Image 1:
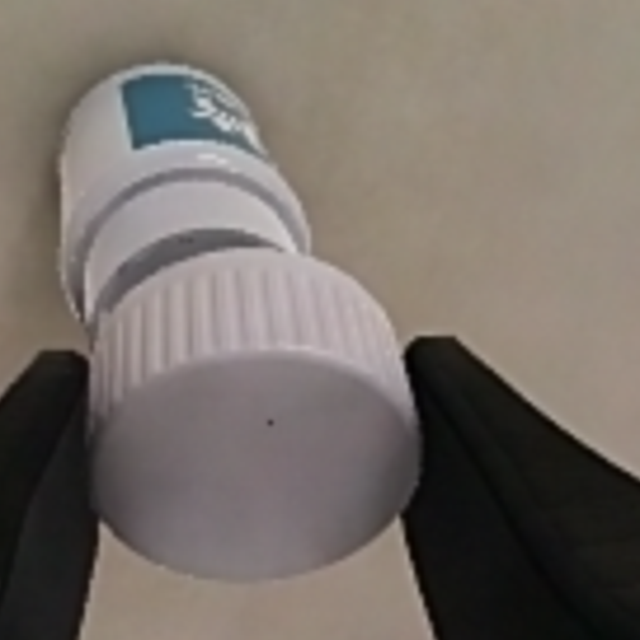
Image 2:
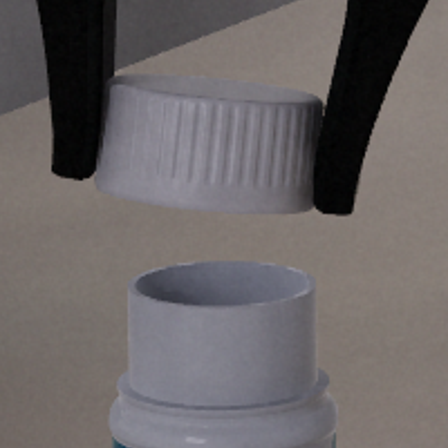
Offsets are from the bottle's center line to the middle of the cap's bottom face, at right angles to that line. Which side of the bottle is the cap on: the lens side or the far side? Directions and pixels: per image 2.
the lens side

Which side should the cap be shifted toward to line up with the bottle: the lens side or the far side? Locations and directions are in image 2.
the far side

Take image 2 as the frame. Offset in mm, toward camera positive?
2.9 mm

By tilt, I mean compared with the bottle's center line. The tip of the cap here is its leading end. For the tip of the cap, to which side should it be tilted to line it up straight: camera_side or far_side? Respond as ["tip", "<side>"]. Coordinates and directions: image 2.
["tip", "far_side"]

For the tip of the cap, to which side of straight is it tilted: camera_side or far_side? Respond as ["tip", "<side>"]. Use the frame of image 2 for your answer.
["tip", "camera_side"]

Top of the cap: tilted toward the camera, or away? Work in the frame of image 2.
Away

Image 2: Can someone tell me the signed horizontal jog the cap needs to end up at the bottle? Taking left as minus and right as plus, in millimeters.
+2.6 mm

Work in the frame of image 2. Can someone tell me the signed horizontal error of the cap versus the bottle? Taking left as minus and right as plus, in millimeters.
-2.6 mm

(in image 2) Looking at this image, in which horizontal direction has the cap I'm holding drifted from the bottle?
To the left.

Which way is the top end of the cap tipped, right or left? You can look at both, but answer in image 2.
It's tipped right.

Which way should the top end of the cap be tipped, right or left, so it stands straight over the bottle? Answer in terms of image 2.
It should be tipped left.

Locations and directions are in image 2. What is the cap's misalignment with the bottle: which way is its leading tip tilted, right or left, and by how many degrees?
Left, 6 degrees
